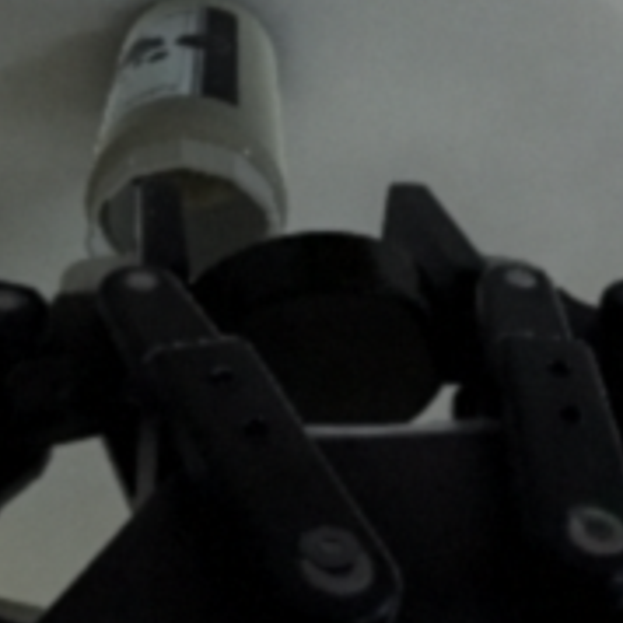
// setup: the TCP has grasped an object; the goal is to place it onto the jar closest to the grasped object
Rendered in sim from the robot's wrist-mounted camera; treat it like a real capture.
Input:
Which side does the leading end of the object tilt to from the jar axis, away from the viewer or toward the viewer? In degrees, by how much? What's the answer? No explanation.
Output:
9° toward
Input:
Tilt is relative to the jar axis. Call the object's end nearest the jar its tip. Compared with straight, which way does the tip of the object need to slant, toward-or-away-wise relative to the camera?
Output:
Away from the camera
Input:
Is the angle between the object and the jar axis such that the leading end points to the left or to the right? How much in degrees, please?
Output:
5° left
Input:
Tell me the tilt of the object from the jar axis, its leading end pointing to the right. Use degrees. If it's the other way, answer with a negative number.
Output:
-5
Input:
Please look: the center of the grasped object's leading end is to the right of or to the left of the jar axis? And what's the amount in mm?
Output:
21.9 mm right
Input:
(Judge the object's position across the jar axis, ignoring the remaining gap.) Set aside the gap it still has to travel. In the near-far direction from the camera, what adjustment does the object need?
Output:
Move it farther from the camera.
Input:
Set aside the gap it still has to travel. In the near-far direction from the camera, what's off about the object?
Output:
It's too near the camera.
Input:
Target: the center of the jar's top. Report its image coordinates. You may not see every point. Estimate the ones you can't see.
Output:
[182, 246]
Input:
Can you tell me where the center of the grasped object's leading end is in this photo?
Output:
[304, 329]
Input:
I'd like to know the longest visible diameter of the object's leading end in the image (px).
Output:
270
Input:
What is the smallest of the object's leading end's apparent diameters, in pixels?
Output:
176
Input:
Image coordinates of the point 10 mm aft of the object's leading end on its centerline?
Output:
[312, 377]
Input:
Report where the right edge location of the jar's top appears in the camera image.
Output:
[281, 246]
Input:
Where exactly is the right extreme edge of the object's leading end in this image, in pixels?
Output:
[435, 318]
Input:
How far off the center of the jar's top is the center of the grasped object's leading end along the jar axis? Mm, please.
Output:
31.6 mm
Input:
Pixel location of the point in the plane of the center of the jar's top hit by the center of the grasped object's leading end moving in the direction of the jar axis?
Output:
[295, 222]
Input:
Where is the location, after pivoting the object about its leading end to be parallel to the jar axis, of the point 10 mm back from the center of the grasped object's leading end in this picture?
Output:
[307, 370]
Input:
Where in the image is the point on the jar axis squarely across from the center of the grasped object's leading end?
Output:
[172, 354]
